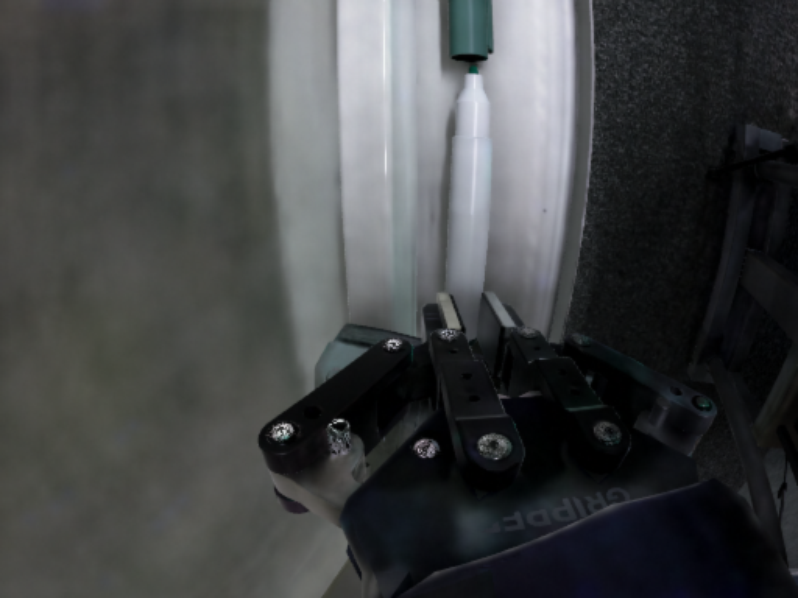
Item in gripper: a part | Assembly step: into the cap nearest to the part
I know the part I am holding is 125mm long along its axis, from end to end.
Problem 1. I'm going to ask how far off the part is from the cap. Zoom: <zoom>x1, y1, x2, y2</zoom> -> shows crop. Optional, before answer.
<zoom>390, 0, 550, 160</zoom>
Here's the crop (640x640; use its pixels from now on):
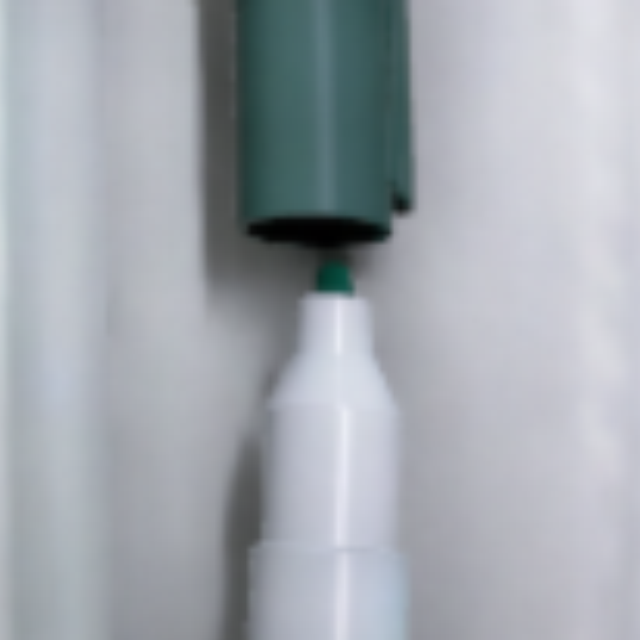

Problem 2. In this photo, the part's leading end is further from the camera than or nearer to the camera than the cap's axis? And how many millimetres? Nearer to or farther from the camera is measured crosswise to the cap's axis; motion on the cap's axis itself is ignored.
Hard to tell from this view: somewhere between 10.0 mm nearer and 2.0 mm further. A closer look or another angle would help.

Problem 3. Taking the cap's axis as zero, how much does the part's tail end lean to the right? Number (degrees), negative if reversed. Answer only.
-1
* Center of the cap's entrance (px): (314, 231)
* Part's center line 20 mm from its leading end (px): (332, 452)
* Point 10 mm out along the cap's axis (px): (315, 324)
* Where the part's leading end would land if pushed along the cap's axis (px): (333, 230)
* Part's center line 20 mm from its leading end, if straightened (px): (334, 453)
